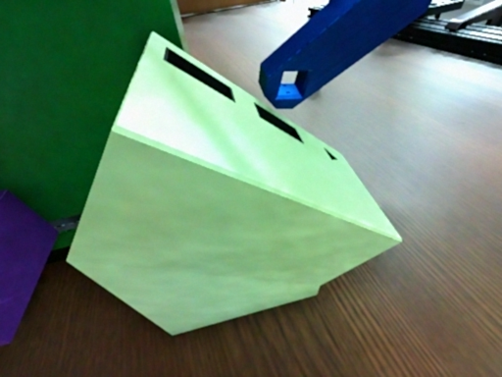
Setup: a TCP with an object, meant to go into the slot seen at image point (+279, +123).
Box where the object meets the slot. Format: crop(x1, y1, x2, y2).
crop(180, 0, 400, 220)
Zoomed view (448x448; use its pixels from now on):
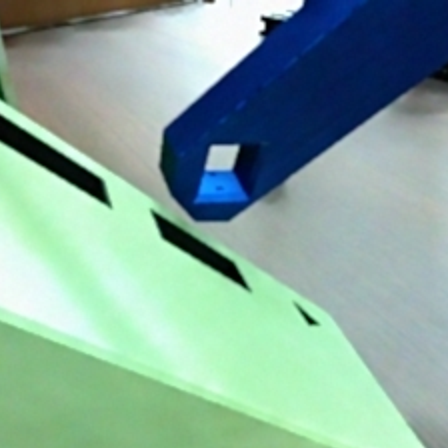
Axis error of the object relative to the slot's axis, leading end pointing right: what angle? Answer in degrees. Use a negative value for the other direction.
-15
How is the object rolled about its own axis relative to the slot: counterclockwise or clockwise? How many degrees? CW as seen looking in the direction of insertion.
Counterclockwise, 10°
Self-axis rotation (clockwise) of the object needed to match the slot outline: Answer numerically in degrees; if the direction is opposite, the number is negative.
10
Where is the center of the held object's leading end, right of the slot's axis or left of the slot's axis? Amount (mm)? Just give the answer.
Left, 9 mm
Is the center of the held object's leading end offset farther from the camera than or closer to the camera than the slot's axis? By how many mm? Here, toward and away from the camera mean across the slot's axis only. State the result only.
Farther, 9 mm
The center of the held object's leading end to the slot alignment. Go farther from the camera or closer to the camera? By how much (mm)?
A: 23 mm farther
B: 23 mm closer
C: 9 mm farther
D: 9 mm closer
D
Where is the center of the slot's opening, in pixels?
[202, 251]
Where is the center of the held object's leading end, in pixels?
[176, 195]
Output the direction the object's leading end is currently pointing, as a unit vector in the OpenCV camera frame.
[-0.77, 0.47, 0.42]
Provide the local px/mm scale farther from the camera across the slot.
1.7
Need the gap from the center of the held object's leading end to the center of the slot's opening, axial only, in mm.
2 mm
